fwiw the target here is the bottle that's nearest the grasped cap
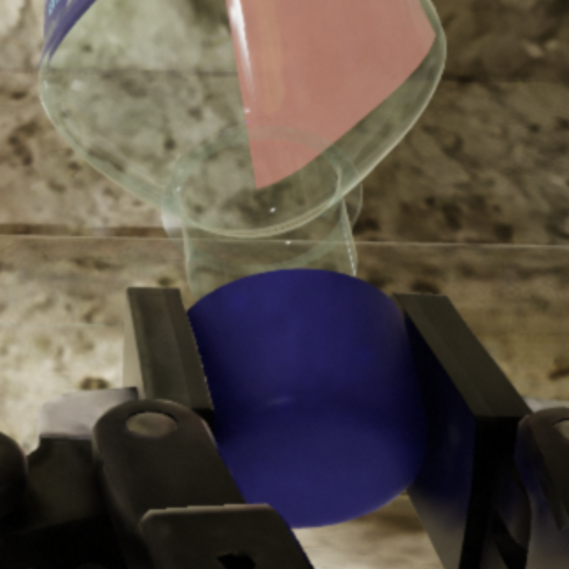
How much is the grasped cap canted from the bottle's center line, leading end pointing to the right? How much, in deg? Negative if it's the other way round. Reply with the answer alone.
0
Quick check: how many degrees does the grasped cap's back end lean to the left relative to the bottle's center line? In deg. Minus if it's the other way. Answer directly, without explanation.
0
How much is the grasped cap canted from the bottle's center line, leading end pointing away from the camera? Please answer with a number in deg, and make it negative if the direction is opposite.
-1
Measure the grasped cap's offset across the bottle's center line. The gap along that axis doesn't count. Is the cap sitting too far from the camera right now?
No
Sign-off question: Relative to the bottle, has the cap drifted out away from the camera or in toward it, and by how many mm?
In toward the camera, 8.0 mm
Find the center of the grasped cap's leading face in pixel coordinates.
(286, 345)
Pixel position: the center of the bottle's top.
(271, 270)
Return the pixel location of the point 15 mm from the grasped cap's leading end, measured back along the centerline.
(301, 440)
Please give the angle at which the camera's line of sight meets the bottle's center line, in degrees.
47
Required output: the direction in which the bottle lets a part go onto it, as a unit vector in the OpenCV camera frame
[0.01, -0.66, 0.75]
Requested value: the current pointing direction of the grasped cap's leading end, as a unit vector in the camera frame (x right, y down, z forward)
[0.01, -0.68, 0.73]
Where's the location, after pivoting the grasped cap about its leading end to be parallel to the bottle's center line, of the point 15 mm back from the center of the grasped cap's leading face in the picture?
(302, 439)
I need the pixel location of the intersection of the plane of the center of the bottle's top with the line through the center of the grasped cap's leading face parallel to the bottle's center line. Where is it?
(267, 233)
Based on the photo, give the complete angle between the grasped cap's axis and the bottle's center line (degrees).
1
